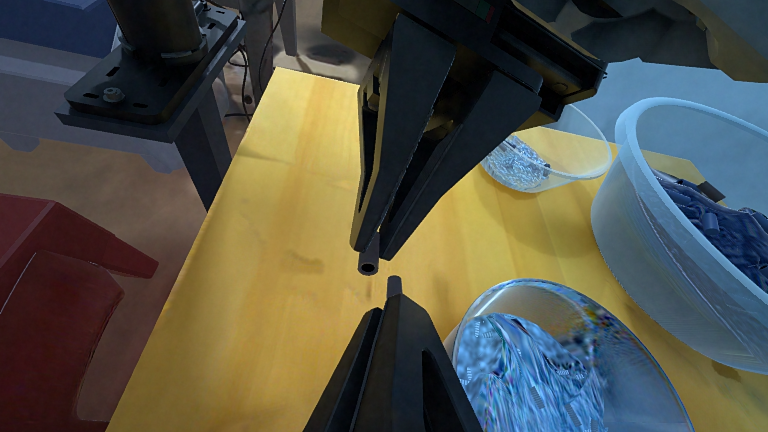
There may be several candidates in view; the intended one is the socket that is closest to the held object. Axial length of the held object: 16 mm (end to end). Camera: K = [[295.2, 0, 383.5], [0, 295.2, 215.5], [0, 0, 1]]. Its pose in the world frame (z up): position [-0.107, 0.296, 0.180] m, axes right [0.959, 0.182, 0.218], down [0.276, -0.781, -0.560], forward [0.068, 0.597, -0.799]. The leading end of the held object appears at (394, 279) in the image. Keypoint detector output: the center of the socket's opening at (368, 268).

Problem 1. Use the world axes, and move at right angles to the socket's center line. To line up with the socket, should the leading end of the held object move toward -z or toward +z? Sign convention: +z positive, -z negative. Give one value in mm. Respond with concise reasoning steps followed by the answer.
Move to the right ≈ -9.7 mm, along [0.97, 0.13, 0.18]
Move further from the camera ≈ 15.2 mm, along [0.21, -0.23, -0.95]
z: -9.7 × 0.18 + 15.2 × -0.95 = -16.2 mm
Answer: -16.2
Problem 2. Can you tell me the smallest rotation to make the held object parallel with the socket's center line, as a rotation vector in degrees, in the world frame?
[-4, -1, -2]
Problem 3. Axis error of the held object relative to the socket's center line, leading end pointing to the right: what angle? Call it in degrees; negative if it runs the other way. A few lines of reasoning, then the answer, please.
Leading end at (394, 279)
10 mm back along its center line: (394, 307)
If it were straight, that would be at (394, 305)
The difference has a component of 0.9 px to the right
At about 3.33 px/mm, that's 0.9 / 3.33 = 0.3 mm
Its back end leans asin(0.3 / 10) = 2° that way, so its leading end points to the left
Answer: -2
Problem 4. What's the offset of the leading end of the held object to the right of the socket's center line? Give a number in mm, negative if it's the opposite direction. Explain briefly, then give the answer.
Leading end at (394, 279), socket at (368, 268)
Gap along the axis ≈ 16.4 mm
Pushed straight in, it lands at (394, 243)
Its miss has a component of 25.1 px to the right
Scale that way ≈ 2.6 px/mm
Offset = 25.1 / 2.6 = 9.7 mm
Answer: +9.7
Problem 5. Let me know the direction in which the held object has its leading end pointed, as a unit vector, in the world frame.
[-0.13, 0.98, -0.18]
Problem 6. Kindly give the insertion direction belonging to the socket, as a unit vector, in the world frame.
[-0.09, 0.96, -0.25]
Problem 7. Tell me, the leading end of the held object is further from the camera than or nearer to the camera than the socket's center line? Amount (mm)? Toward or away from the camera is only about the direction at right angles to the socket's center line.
nearer, 15.2 mm
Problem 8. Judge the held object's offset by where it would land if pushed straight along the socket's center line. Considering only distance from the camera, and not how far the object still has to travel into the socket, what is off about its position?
It is too close to the camera
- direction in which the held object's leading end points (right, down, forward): [0.01, -0.70, 0.72]
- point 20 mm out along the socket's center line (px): (363, 313)
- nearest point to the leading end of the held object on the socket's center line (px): (364, 304)
